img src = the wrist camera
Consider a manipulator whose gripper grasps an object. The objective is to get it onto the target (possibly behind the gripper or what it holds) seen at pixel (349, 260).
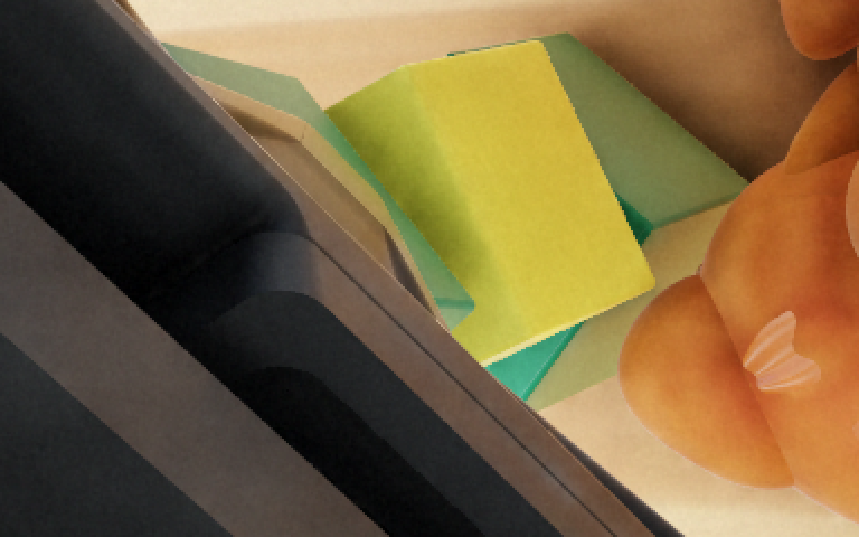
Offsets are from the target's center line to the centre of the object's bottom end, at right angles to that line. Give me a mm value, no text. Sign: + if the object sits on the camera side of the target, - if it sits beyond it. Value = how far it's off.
-5.1
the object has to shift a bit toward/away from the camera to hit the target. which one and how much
toward, 5.1 mm
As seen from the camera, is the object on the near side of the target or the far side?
far
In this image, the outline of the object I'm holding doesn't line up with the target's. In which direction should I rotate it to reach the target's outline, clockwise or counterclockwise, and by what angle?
Clockwise, 17.6°.
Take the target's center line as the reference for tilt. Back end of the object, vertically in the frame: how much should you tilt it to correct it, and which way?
10.2°, down
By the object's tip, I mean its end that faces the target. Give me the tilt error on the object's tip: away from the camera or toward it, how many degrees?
Away from the camera, 8.7°
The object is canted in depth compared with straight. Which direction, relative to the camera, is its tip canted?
Away from the camera
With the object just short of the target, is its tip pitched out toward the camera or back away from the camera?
Back away from the camera
